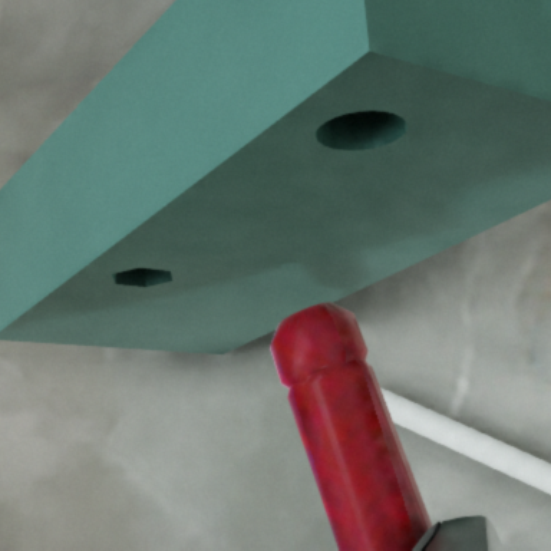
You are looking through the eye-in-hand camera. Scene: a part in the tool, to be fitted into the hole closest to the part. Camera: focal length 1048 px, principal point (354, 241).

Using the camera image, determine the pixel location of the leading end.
(304, 309)
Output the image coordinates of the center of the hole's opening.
(361, 131)
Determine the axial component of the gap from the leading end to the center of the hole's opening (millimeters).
21.3 mm
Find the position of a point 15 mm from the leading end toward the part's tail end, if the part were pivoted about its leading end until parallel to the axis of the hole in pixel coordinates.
(317, 479)
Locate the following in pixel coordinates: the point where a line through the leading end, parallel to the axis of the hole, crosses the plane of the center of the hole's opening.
(289, 96)
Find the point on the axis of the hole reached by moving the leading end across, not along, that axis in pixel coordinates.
(381, 328)
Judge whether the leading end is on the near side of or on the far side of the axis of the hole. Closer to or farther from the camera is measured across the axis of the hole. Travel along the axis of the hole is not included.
near side
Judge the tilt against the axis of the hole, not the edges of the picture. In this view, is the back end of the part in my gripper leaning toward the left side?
No
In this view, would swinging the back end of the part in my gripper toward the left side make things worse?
No
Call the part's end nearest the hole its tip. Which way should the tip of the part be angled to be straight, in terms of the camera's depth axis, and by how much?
Away from the camera, 3.0°
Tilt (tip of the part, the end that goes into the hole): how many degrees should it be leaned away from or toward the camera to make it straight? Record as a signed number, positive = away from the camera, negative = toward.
3.0°
